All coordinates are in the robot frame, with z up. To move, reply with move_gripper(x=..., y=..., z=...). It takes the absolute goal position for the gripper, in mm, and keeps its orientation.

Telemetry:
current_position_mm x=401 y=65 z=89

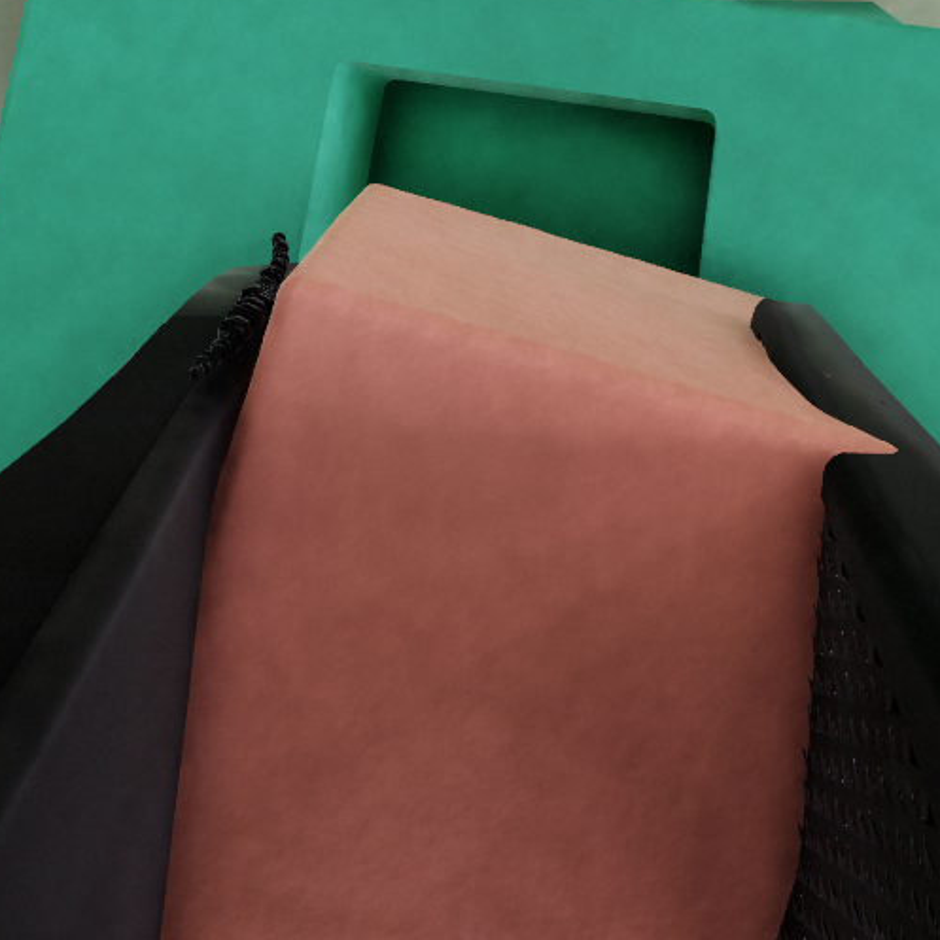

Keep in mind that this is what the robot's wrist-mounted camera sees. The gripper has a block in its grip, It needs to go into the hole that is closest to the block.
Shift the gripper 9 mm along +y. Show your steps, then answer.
Now at x=401 y=65 z=89
Move by x=0 y=9 z=0
x: 401 + 0 = 401
y: 65 + 9 = 74
z: 89 + 0 = 89
Answer: move_gripper(x=401, y=74, z=89)
